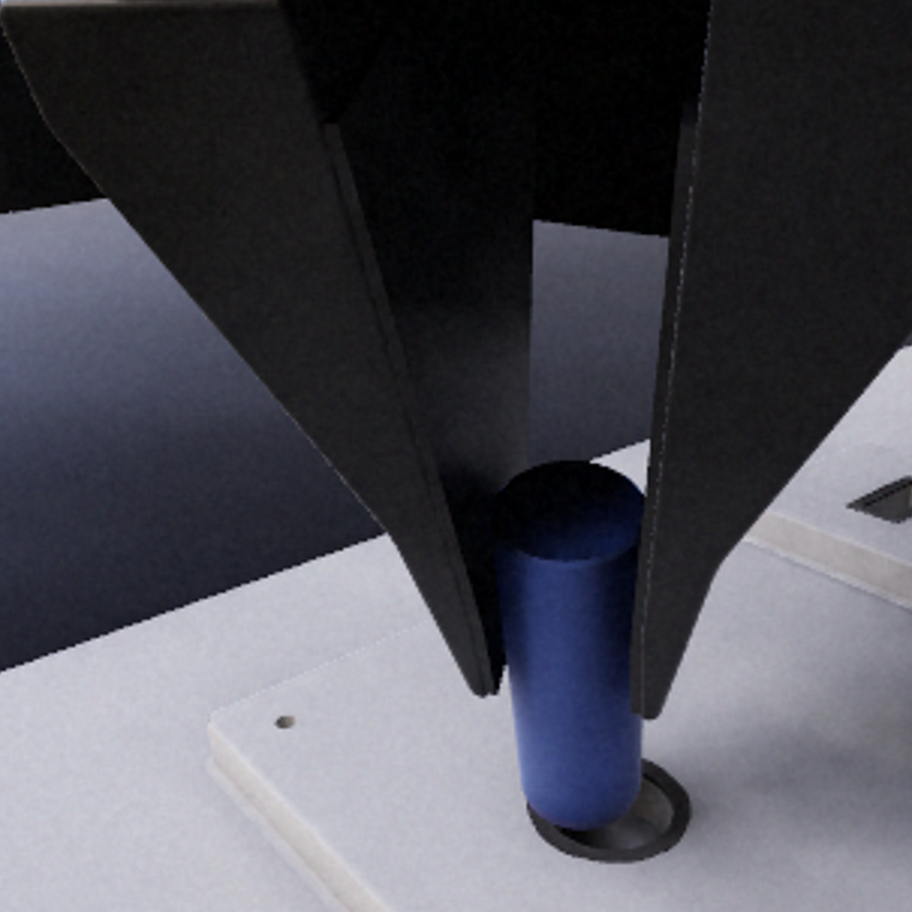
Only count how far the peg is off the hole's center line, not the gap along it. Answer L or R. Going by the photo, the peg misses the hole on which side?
L

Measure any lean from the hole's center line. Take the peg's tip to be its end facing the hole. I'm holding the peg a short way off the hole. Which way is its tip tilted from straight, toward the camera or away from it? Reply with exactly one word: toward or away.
away

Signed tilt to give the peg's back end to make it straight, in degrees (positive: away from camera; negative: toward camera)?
+18°

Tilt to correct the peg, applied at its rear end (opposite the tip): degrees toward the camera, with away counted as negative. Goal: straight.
-18°

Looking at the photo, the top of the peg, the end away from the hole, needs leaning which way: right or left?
right

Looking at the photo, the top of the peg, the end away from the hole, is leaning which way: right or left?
left

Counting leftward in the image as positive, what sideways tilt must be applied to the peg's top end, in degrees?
-2°
